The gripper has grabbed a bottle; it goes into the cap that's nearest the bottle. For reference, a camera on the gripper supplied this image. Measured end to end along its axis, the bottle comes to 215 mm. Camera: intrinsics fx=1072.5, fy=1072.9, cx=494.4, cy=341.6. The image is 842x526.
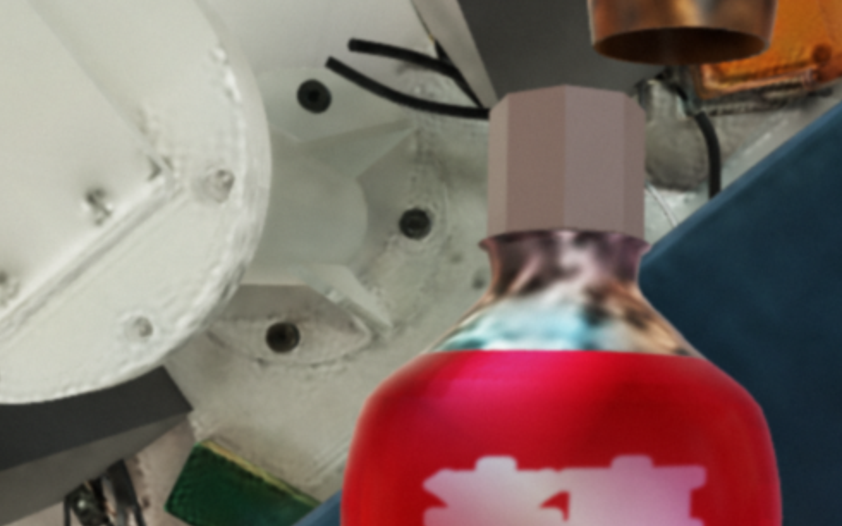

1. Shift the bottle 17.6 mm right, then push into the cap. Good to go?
Not yet. Tilt the bottle's rear end 8° away from the camera, pivoting on its leading end. Then make that move, and guide it straight in.
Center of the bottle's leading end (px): (566, 110)
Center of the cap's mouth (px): (680, 47)
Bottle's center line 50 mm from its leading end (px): (561, 422)
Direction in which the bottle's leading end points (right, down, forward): [0.02, -0.99, 0.10]
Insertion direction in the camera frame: [0.03, -1.00, -0.05]
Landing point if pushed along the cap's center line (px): (568, 47)
